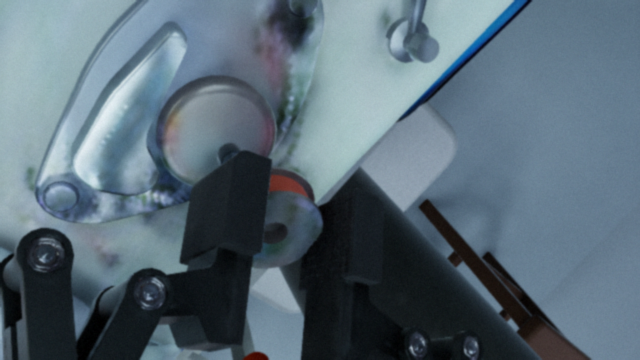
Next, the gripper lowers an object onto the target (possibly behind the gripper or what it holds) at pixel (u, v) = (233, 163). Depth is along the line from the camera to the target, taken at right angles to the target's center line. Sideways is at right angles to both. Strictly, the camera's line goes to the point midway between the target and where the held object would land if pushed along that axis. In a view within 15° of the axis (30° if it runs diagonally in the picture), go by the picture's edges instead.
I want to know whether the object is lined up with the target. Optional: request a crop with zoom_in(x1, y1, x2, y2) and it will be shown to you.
zoom_in(170, 90, 330, 250)
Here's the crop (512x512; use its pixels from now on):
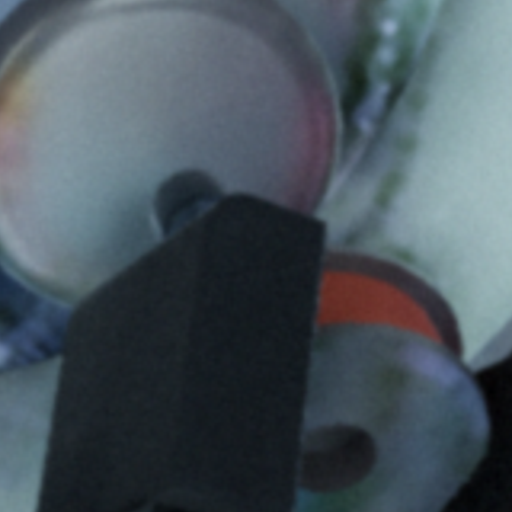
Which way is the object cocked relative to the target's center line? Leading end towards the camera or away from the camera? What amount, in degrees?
7.8° towards
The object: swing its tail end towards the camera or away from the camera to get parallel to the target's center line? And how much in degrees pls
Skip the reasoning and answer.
7.8° towards
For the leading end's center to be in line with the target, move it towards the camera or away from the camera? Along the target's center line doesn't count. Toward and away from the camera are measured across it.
Towards
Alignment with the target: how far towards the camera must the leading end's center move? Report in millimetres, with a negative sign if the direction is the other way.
9.9
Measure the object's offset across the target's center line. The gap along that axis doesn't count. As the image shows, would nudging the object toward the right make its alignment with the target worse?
Yes
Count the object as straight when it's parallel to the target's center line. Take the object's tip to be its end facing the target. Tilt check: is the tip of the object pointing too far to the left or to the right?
right
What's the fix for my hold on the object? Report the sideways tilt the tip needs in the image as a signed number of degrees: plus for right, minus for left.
-10.7°
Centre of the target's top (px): (203, 234)
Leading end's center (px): (305, 367)
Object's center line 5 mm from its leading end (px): (317, 417)
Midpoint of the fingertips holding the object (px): (384, 335)
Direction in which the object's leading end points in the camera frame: [-0.22, -0.63, 0.75]
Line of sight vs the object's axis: 42.5°
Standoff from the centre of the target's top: 5.2 mm
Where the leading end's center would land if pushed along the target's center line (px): (285, 331)
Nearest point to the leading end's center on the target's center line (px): (222, 268)
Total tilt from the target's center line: 13.2°
